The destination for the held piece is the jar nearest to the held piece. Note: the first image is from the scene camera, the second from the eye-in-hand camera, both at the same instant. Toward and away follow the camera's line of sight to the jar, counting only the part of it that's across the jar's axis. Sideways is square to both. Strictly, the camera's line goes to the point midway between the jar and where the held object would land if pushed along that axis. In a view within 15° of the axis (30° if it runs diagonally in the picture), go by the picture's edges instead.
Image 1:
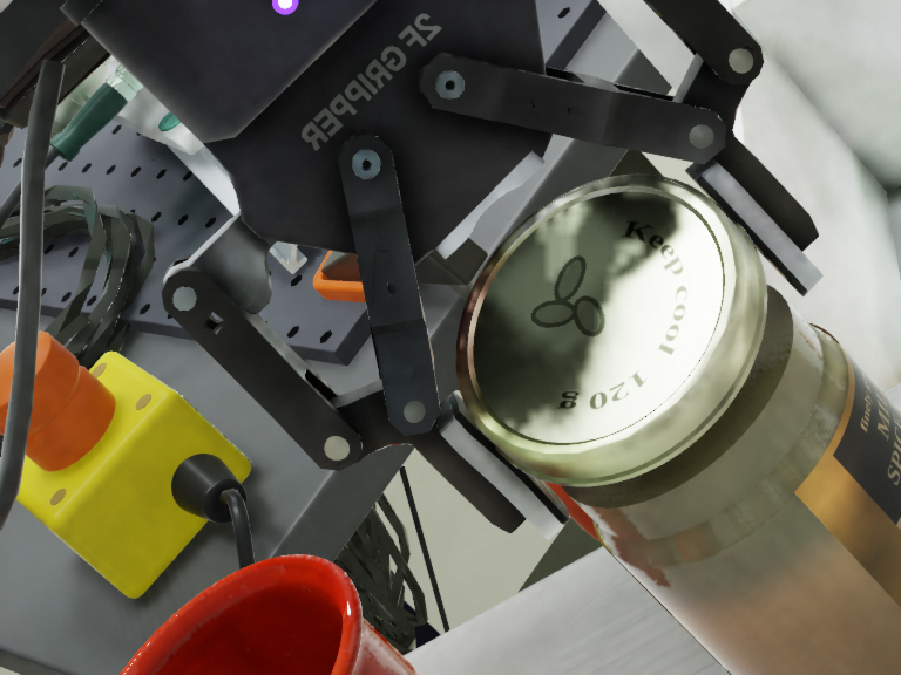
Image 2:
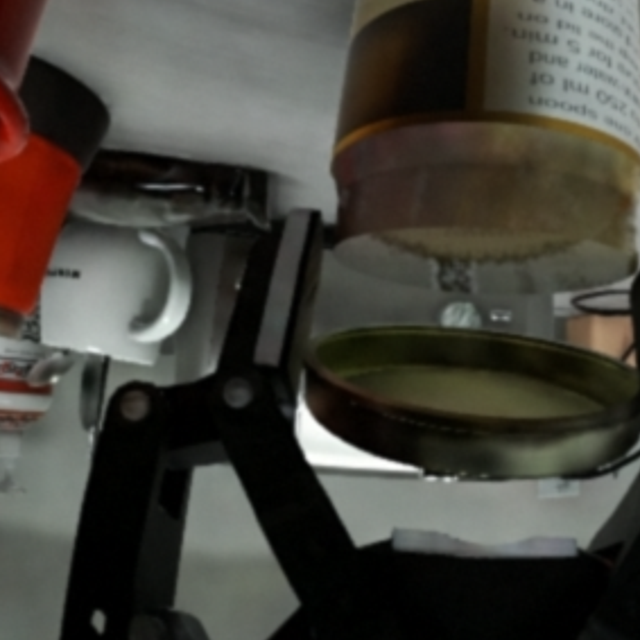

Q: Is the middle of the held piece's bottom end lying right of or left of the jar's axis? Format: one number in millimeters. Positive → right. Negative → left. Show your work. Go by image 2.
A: Leading end at (478, 362), jar at (485, 268)
Gap along the axis ≈ 20.8 mm
Pushed straight on, it lands at (482, 268)
Its miss has a component of 2.2 px left
Scale that way ≈ 4.53 px/mm
Offset = 2.2 / 4.53 = 0.5 mm
Answer: -0.5

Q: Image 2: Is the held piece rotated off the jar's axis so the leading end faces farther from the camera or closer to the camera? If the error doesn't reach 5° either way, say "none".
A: closer

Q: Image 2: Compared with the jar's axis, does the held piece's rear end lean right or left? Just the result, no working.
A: left
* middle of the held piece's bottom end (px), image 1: (617, 336)
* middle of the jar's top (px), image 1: (671, 391)
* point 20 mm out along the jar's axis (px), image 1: (620, 336)
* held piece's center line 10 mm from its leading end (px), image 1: (596, 316)
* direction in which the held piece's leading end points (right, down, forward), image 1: [0.51, 0.45, 0.74]
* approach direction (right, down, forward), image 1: [0.61, 0.63, 0.48]
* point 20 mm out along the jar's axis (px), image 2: (480, 358)
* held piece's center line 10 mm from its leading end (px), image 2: (473, 405)
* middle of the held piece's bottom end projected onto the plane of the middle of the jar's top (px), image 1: (670, 393)
